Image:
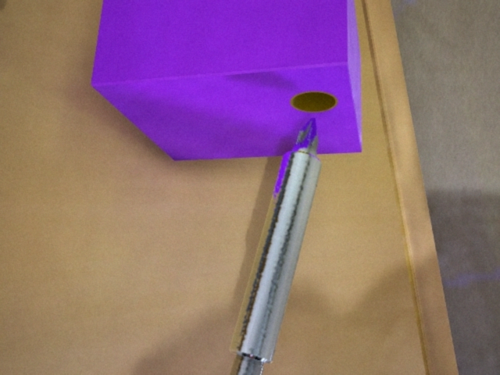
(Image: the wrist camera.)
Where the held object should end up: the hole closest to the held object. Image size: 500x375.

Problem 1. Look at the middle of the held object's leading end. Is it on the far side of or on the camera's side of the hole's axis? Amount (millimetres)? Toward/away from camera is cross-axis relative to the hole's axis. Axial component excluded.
Camera's side, 3 mm
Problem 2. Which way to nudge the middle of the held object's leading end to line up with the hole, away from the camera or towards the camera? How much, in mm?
Away, 3 mm
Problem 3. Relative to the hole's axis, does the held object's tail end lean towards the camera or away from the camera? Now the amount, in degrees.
Towards, 4.3°
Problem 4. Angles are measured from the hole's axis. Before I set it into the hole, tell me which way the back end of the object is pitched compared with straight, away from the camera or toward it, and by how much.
Toward the camera by 4.3°
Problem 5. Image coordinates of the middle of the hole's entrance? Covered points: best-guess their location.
x=313, y=102
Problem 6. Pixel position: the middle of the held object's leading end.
x=313, y=118
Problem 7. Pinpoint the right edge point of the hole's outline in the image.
x=335, y=102
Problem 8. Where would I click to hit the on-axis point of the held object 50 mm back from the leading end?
x=260, y=322
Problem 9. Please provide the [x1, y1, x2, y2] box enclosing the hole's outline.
[292, 92, 335, 111]
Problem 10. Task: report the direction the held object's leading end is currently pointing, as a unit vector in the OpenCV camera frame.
[0.26, -0.91, 0.33]
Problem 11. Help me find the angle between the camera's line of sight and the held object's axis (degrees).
62.0°
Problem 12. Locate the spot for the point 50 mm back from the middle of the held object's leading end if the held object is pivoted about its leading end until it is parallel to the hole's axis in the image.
x=310, y=331
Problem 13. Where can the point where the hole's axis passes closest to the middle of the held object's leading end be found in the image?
x=313, y=124
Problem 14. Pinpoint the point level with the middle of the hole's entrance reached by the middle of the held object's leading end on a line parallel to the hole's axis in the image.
x=314, y=96
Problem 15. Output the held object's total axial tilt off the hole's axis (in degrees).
13.0°
